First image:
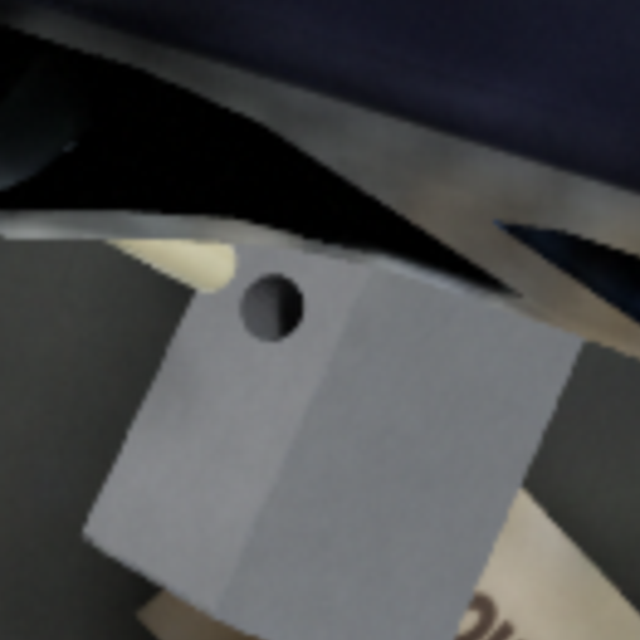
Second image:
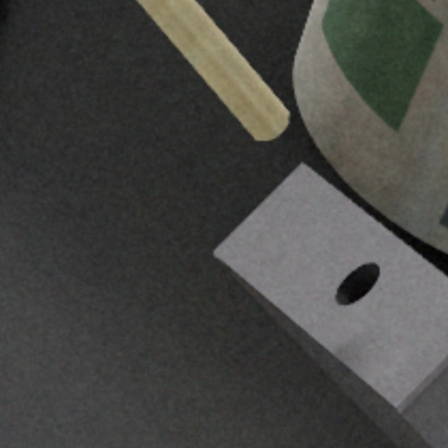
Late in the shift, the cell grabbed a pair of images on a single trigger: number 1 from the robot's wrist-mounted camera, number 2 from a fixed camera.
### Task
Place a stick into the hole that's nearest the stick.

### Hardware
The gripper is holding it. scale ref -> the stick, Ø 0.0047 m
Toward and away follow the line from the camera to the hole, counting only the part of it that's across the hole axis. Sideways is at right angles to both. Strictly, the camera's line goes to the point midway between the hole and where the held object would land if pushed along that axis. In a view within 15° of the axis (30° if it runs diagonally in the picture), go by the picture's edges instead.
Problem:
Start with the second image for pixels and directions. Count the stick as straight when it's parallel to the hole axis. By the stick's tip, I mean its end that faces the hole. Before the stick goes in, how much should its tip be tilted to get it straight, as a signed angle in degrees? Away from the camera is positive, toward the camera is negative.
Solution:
-3°

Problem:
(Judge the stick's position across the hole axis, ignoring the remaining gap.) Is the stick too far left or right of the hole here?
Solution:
right

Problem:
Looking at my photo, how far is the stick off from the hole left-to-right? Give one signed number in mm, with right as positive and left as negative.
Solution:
+5.1 mm

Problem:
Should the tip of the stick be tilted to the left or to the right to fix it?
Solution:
The tip should be tilted to the right.

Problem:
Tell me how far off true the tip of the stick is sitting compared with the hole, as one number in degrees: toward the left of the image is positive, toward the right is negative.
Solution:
3°

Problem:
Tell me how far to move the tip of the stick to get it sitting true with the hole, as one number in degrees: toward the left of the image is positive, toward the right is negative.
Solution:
-3°
